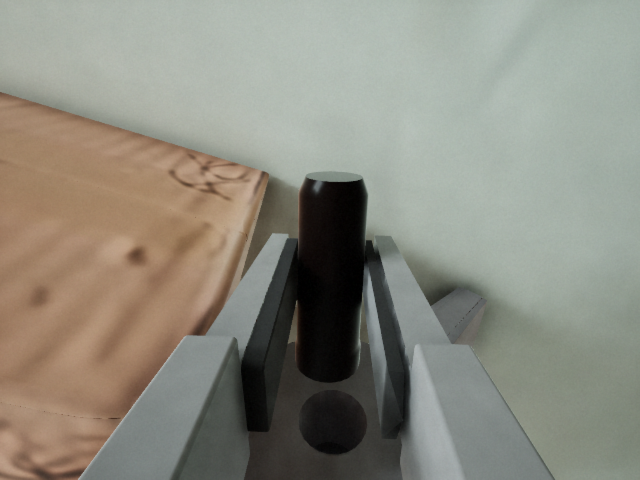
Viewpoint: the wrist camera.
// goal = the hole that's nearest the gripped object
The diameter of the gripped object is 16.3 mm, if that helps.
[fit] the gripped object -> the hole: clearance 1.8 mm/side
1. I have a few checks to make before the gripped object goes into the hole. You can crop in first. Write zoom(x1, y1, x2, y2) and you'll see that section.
zoom(130, 50, 520, 440)
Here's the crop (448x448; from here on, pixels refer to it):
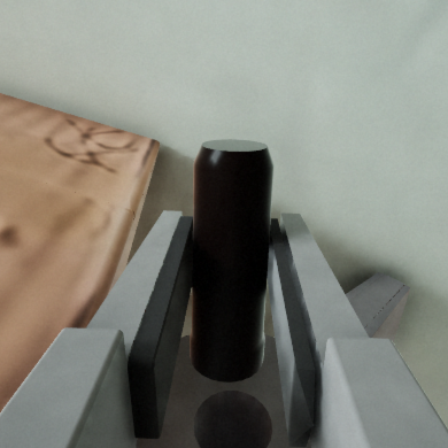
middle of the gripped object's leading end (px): (226, 355)
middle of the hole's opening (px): (232, 424)
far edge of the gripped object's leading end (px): (228, 332)
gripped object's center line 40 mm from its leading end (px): (232, 182)
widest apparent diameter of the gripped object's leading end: 73 px
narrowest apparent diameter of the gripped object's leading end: 50 px
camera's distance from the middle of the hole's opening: 11.2 cm
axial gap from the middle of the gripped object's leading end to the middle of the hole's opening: 24.3 mm
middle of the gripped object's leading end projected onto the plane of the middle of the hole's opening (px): (224, 423)
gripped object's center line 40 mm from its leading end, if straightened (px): (232, 192)
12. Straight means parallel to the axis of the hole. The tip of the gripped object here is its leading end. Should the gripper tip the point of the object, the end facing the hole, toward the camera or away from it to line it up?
Away from it
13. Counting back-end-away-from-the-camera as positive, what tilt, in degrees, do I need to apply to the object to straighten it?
-8 degrees
